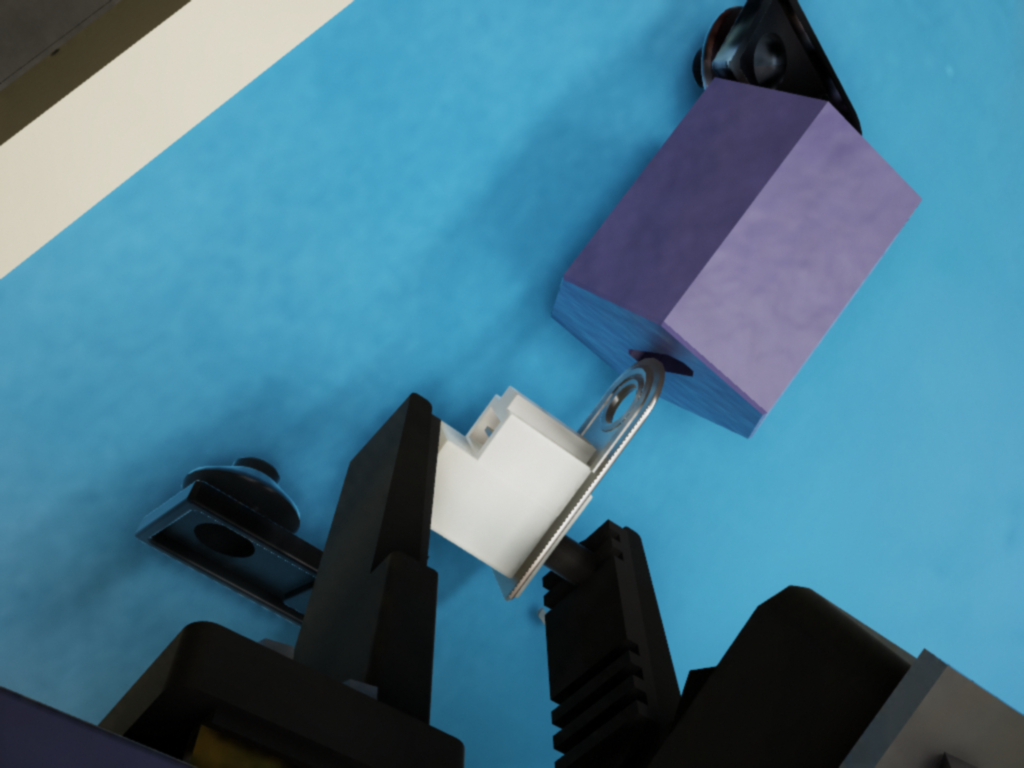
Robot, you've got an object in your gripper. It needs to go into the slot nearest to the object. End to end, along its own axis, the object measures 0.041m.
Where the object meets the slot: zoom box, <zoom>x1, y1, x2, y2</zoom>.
<zoom>380, 320, 810, 750</zoom>
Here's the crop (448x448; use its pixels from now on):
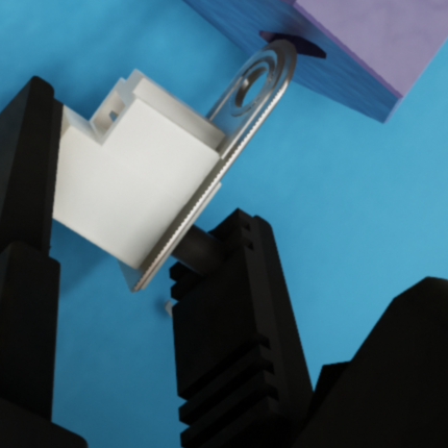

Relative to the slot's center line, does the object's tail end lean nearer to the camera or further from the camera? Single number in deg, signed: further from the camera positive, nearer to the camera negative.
+9

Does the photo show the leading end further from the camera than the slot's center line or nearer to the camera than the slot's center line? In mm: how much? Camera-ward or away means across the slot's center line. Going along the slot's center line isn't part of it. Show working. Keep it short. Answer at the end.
Leading end at [289, 42], slot at [290, 43]
Gap along the axis ≈ 0.4 mm
Pushed straight in, it lands at [291, 39]
Its miss has a component of 3.8 px nearer to the camera
Scale that way ≈ 1.44 px/mm
Offset = 3.8 / 1.44 = 2.6 mm
Answer: 2.6 mm nearer

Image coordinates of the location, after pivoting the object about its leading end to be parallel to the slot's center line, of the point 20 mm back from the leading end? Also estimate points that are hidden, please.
[206, 154]
